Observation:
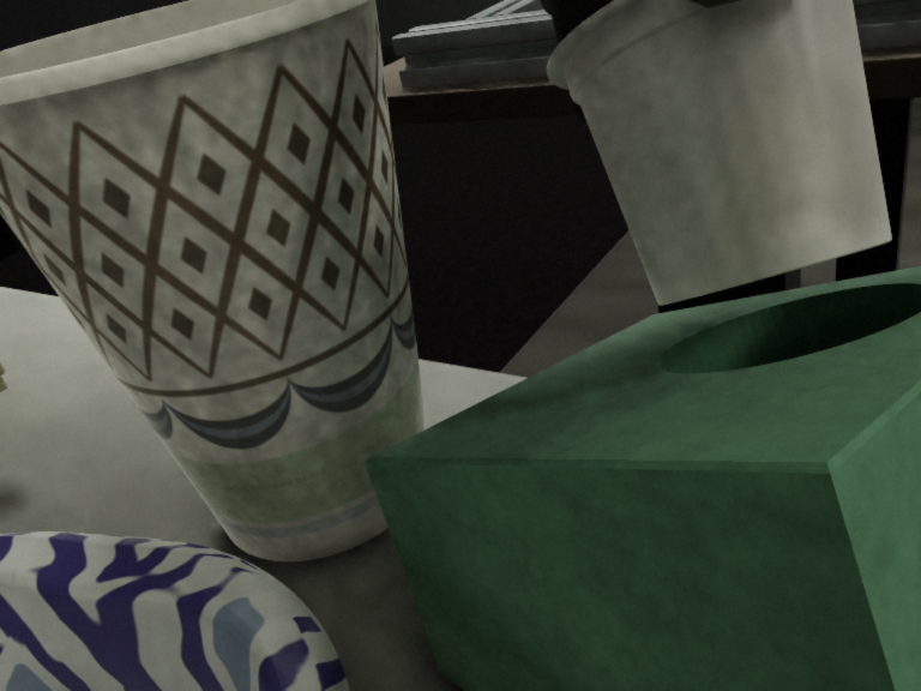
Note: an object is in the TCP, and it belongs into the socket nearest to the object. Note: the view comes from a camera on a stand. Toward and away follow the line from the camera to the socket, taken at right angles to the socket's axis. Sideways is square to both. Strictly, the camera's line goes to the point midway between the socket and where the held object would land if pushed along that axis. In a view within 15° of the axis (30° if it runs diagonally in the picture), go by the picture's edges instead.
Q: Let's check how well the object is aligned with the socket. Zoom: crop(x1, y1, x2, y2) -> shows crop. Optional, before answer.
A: crop(361, 0, 921, 560)
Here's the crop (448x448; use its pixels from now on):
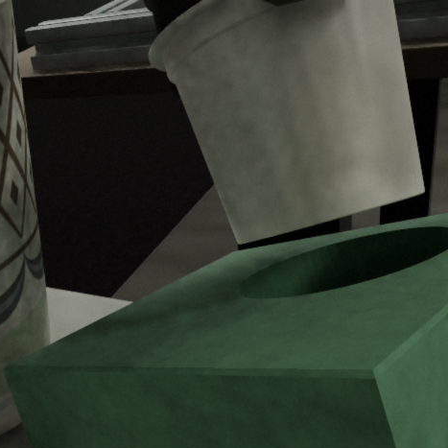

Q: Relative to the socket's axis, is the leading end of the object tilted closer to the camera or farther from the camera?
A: Closer

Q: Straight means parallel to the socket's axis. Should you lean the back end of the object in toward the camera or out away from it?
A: toward

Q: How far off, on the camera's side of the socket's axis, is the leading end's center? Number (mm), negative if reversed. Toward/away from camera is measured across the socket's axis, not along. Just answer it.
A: -4.3

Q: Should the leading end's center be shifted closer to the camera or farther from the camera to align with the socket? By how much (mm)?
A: 4.3 mm closer

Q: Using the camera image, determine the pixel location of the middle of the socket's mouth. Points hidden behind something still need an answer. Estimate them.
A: [340, 261]

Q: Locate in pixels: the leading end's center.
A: [326, 219]

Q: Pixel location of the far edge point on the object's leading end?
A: [326, 218]

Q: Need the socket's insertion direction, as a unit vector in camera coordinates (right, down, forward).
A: [0.33, 0.94, 0.11]

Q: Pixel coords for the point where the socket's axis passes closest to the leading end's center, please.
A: [328, 222]

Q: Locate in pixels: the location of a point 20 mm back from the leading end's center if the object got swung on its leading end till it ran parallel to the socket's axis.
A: [298, 126]

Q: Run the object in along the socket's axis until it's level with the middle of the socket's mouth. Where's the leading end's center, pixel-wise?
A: [337, 257]
